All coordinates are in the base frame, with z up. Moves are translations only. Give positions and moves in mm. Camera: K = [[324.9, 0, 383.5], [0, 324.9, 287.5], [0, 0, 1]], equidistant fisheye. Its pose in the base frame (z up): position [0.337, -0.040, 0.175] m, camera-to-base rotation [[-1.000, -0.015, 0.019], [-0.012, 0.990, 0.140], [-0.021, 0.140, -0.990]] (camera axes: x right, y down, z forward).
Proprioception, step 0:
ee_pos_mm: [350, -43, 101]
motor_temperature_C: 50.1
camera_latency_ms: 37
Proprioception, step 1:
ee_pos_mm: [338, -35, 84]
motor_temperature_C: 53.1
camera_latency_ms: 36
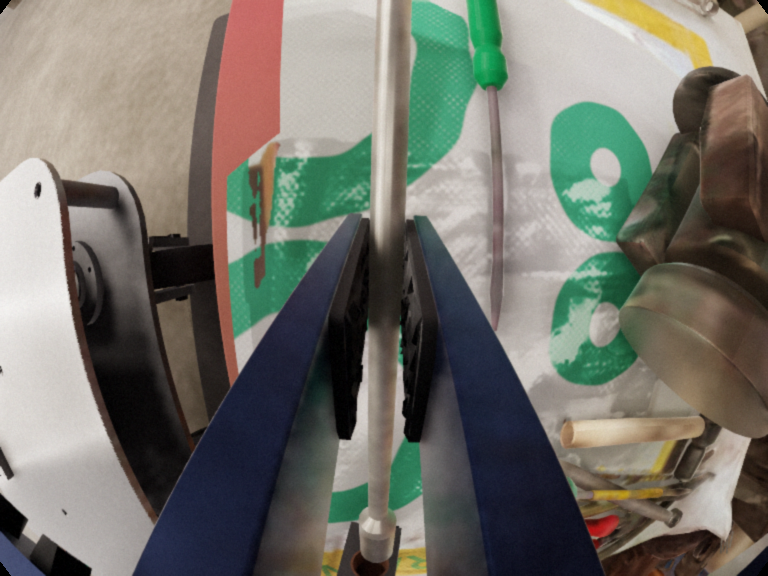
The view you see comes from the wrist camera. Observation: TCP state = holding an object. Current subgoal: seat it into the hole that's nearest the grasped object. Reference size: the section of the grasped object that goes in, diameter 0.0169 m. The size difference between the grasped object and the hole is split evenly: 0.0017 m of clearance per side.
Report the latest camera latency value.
36 ms
